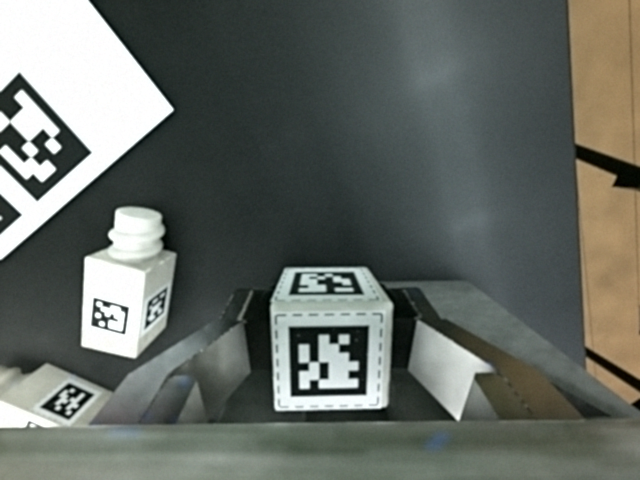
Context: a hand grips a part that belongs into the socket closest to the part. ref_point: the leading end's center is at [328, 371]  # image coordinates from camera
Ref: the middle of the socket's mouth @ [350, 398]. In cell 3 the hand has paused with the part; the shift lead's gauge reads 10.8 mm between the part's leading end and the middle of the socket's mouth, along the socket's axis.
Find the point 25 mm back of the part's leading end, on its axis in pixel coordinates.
[328, 296]
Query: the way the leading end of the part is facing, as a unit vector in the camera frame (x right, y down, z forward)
[0.00, 0.98, 0.18]
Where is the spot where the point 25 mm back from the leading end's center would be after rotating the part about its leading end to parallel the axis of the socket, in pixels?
[327, 300]
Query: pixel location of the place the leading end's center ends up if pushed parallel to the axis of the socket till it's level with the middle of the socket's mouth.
[328, 397]
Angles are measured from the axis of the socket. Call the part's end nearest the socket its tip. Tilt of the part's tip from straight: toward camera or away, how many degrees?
Toward, 6°
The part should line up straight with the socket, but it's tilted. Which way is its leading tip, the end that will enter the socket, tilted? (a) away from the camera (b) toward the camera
b
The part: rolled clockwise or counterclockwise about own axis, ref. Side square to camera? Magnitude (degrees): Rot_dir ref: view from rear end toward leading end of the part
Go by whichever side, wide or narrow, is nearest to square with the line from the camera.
counterclockwise, 3 degrees
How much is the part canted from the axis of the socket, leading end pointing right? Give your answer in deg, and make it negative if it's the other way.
0
